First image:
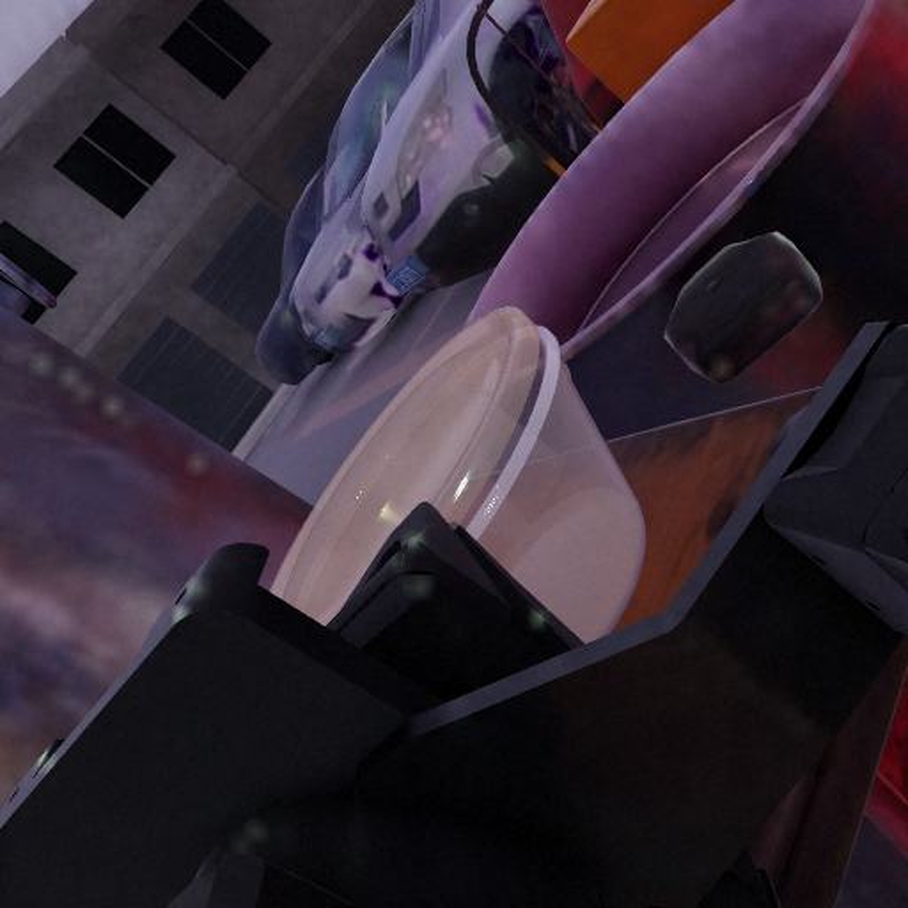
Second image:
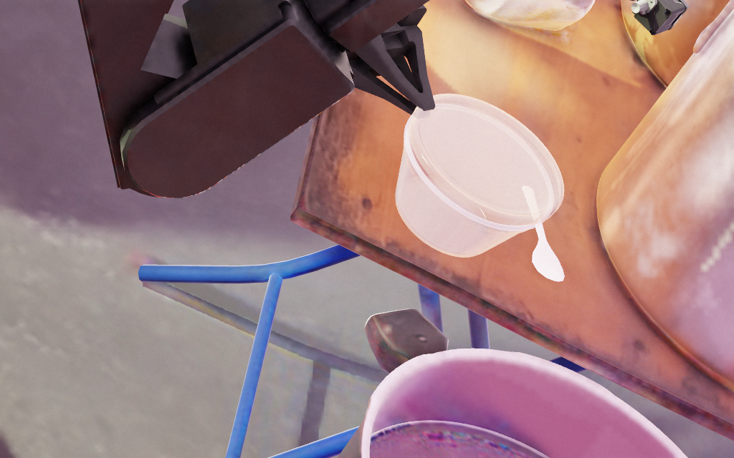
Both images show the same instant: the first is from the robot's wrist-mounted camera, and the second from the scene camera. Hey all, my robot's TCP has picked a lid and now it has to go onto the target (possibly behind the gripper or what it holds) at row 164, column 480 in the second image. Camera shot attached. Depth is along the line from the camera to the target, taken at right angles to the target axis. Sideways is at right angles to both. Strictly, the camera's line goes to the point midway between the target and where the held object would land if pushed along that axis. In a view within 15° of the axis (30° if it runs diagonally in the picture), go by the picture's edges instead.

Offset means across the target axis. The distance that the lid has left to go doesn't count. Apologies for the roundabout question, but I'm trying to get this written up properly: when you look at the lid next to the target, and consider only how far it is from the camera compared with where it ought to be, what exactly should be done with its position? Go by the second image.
Move it closer to the camera
